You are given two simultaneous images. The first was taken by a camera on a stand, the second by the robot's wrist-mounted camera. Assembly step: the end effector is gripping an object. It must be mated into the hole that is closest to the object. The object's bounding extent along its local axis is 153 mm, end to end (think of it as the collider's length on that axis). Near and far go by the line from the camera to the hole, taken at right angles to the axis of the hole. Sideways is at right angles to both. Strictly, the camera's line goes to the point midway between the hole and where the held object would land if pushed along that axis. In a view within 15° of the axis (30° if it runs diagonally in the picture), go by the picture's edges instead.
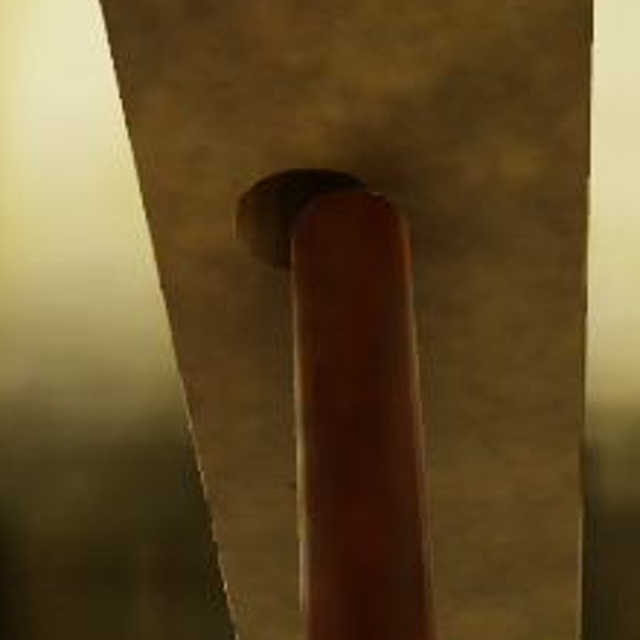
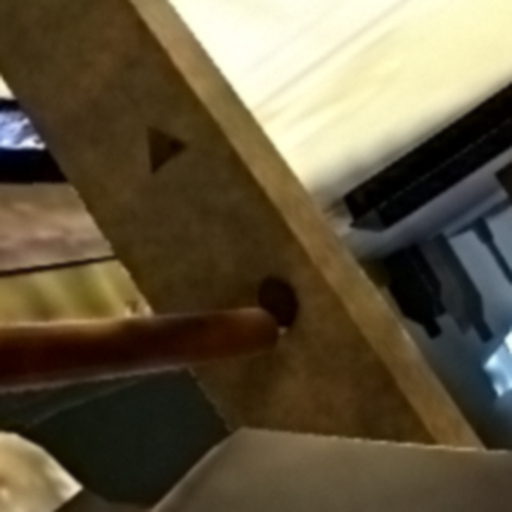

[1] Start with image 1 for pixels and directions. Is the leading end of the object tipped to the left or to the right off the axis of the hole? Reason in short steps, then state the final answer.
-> Leading end at (349, 216)
30 mm back along its center line: (367, 585)
If it were straight, that would be at (345, 561)
The difference has a component of 22.7 px to the right
At about 15.4 px/mm, that's 22.7 / 15.4 = 1.5 mm
Its tail end leans asin(1.5 / 30) = 3° that way, so its leading end points to the left
Final answer: left

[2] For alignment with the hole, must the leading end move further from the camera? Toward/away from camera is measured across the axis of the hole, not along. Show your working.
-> Image 1: leading end at (349, 216), hole at (311, 221)
Image 2: leading end at (262, 331), hole at (268, 304)
Let g be the gap along the axis, d the offset away from image 1's camera, and s the offset to the right in image 1
s ≈ 2.9 mm
In image 1 it looks -0.4 mm out along the axis: 0.75 g + 0.66 d - 0.01 s = -0.4
In image 2 it looks 4.6 mm across the axis (down is positive): -0.98 d + 0.19 s = 4.6
Solving: g = 3.1 mm, d = -4.1 mm
Final answer: yes

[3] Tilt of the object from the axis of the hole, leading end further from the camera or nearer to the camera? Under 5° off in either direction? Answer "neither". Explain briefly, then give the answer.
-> Leading end at (349, 216)
30 mm back along its center line: (367, 585)
If it were straight, that would be at (345, 561)
The difference has a component of 27.8 px further from the camera
At about 8.15 px/mm, that's 27.8 / 8.15 = 3.4 mm
Its tail end leans asin(3.4 / 30) = 7° that way, so its leading end points nearer to the camera
Final answer: nearer

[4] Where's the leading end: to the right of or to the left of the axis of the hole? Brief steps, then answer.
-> Leading end at (349, 216), hole at (311, 221)
Gap along the axis ≈ 3.0 mm
Pushed straight in, it lands at (349, 186)
Its miss has a component of 37.6 px to the right
Scale that way ≈ 13.06 px/mm
Offset = 37.6 / 13.06 = 2.9 mm
Final answer: right
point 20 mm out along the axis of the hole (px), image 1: (305, 433)
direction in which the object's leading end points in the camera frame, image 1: [-0.16, -0.76, 0.62]
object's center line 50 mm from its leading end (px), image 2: (127, 349)
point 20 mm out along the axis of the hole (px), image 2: (233, 317)
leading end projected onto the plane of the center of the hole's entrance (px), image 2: (267, 329)

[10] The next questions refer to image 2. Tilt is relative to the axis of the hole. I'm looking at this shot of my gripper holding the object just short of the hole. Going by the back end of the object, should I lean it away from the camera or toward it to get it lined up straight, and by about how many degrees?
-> Toward the camera, 4°

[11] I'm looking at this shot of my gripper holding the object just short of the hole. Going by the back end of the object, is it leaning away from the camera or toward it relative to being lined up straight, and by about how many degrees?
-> Away from the camera, 4°
